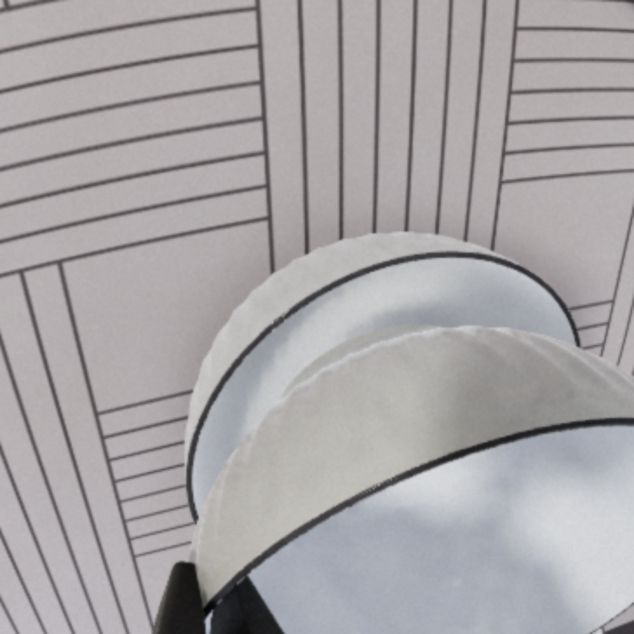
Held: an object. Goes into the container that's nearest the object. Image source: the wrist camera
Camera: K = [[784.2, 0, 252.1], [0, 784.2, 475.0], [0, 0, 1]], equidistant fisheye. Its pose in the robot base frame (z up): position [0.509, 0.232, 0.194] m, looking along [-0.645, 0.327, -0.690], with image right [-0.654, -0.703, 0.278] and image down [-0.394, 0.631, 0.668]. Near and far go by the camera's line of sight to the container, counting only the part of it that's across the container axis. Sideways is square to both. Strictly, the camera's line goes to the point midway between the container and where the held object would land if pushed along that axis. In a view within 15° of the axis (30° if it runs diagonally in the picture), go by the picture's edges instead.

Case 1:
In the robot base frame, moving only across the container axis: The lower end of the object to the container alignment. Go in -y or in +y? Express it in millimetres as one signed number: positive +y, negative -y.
6.3
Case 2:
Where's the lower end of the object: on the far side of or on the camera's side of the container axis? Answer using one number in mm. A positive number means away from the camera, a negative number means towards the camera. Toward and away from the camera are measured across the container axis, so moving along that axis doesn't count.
-24.2
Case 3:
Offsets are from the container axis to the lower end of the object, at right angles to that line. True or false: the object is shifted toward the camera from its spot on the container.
True
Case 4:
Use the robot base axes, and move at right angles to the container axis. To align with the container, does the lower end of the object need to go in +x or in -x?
-x
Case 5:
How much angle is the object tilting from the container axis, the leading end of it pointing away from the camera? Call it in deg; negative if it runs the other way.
-6.3
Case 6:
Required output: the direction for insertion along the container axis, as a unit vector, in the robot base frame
[0.00, 0.00, -1.00]
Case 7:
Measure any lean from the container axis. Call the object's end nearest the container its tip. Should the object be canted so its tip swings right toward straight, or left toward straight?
Left
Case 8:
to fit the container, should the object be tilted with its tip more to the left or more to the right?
left
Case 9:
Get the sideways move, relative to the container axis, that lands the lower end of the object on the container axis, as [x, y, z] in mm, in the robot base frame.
[-23.4, 6.3, 0.0]
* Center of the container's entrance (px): (400, 447)
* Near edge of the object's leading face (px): (337, 343)
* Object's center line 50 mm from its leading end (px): (457, 591)
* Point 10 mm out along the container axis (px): (416, 472)
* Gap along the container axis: 7.7 mm
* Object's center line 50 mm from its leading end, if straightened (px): (479, 566)
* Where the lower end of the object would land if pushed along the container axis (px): (369, 390)
